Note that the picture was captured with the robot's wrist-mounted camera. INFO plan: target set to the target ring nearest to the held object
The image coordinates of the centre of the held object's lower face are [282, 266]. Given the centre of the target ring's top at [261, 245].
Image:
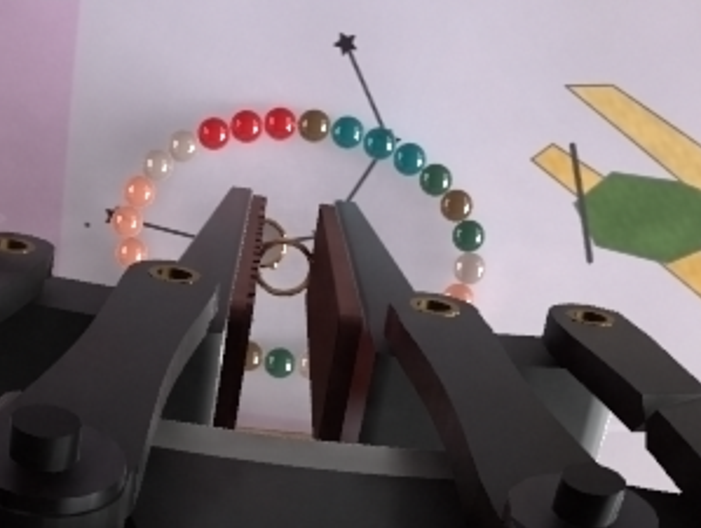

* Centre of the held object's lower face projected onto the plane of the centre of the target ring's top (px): [289, 243]
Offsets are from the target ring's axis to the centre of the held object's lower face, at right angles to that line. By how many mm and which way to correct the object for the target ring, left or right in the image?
6.7 mm left
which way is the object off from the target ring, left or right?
right
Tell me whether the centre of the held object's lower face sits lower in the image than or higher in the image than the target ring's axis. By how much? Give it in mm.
Higher, 0.6 mm
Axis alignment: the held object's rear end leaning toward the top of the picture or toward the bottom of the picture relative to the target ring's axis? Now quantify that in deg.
Unclear from this view: probably between 28° up and 20° down. A closer look or another angle would help.
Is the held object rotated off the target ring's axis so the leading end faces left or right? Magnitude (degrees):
Unclear from this view: probably between 27° left and 21° right. I'd look again from closer, or from another side.
